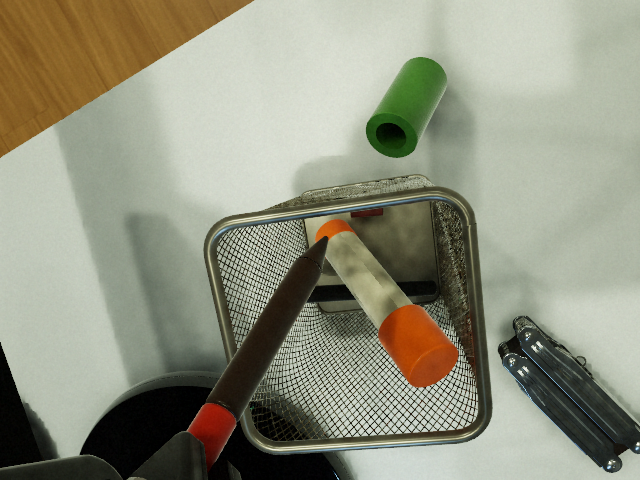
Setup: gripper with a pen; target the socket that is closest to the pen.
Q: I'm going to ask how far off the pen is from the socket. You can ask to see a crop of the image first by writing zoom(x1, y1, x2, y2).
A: zoom(260, 100, 510, 350)
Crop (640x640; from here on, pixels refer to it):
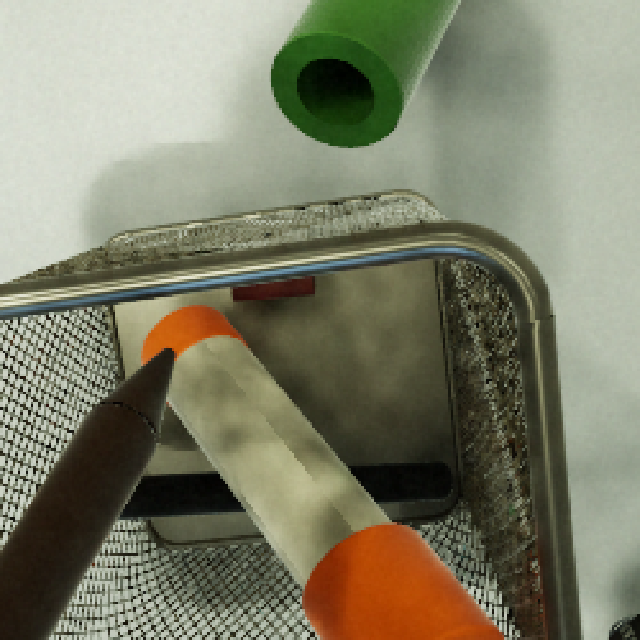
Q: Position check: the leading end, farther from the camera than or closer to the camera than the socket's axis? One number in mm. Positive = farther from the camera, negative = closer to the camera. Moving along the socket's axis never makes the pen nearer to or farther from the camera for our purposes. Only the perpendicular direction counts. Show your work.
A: Leading end at [169, 352], socket at [335, 92]
Gap along the axis ≈ 56.0 mm
Pushed straight in, it lands at [307, 113]
Its miss has a component of 31.3 px farther from the camera
Scale that way ≈ 4.77 px/mm
Offset = 31.3 / 4.77 = 6.6 mm
=> 6.6
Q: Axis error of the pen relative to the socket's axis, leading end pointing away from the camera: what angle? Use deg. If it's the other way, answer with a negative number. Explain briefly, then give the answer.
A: If it were straight, the pen would be seen about 53° from end-on
It's seen about 47° from end-on
Its tail end leans 53 - 47 = 6° closer to the camera, so its leading end points farther from the camera
=> 6
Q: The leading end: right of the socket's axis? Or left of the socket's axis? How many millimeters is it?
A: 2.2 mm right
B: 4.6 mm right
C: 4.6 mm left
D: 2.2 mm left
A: D
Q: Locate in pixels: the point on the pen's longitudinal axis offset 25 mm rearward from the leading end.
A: [95, 475]
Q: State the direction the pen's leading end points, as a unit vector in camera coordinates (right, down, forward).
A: [0.38, -0.63, 0.68]
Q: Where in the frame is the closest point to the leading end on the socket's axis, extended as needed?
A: [198, 335]
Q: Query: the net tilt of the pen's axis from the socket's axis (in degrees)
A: 6
